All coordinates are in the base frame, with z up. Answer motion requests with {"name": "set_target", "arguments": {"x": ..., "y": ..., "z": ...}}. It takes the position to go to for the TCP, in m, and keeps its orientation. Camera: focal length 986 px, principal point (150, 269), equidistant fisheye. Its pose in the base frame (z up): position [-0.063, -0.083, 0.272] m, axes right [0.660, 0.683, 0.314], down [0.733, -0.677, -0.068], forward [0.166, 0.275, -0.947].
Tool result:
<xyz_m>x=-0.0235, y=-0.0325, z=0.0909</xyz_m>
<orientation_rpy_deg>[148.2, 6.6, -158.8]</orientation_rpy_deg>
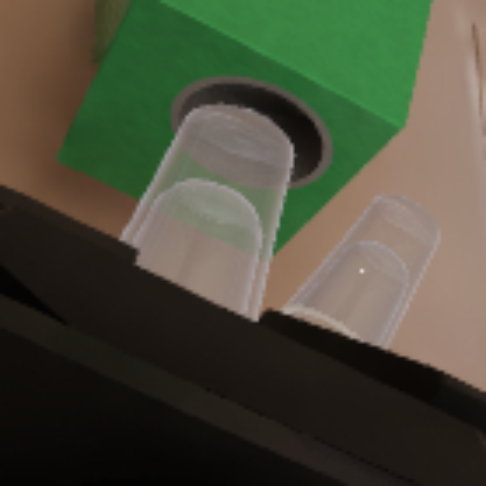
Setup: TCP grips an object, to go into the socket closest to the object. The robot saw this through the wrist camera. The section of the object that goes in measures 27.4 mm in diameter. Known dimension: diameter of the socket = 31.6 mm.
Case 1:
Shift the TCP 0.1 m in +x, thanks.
{"name": "set_target", "arguments": {"x": 0.0765, "y": -0.0325, "z": 0.0909}}
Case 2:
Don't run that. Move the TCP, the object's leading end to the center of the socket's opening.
{"name": "set_target", "arguments": {"x": -0.0223, "y": -0.0298, "z": 0.0903}}
